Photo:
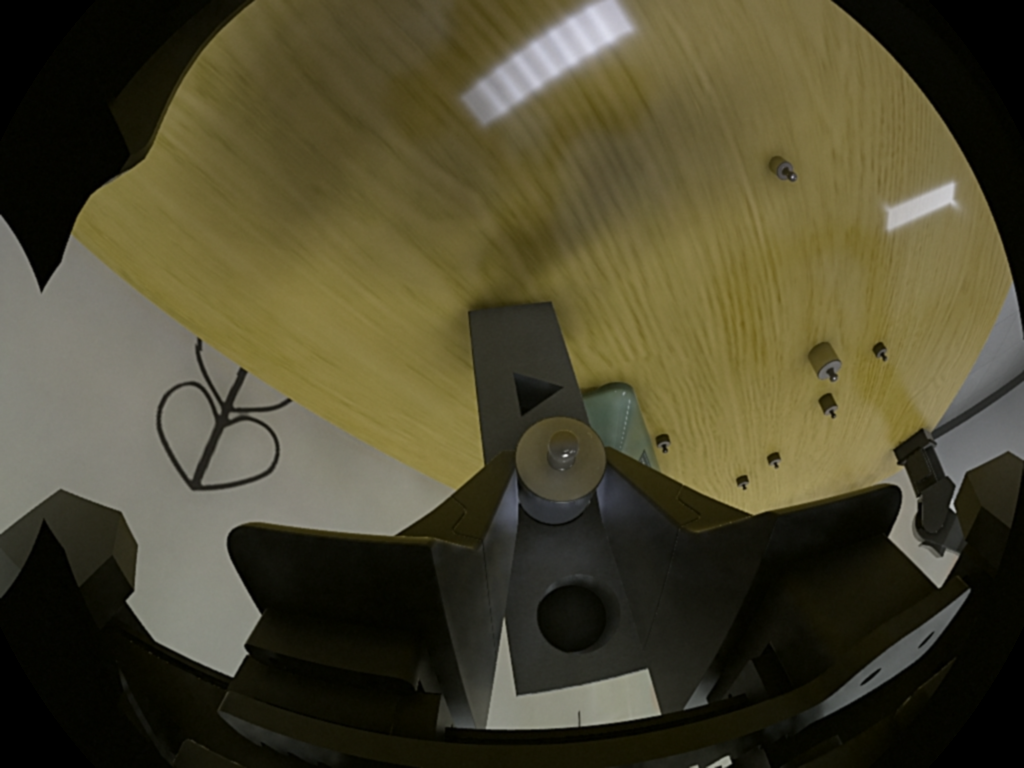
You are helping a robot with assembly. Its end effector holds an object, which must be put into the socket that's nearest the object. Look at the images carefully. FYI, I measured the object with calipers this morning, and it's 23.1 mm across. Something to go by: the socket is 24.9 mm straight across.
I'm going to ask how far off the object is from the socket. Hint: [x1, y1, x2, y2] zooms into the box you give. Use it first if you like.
[450, 380, 670, 600]
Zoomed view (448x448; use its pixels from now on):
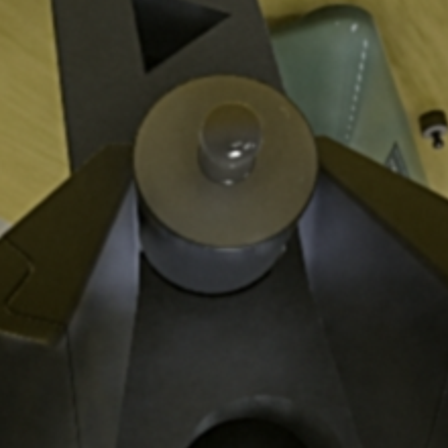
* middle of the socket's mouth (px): [211, 224]
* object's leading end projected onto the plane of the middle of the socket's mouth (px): [209, 237]
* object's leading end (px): [212, 219]
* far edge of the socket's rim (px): [222, 157]
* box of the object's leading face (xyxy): [136, 149, 287, 293]
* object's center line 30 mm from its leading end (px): [228, 148]
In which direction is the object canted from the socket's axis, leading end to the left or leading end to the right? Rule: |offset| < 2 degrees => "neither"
neither
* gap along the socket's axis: 7.6 mm
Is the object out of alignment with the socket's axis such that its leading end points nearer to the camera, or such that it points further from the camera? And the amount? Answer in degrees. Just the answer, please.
further, 6 degrees
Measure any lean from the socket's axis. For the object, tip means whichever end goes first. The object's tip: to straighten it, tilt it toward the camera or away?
Toward, by 6°.
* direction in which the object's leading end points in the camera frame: [0.04, 0.52, 0.85]
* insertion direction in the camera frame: [0.03, 0.61, 0.79]
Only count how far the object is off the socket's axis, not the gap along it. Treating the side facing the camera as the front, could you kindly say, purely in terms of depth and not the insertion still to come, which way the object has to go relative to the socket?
Toward the back
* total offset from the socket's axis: 2.2 mm
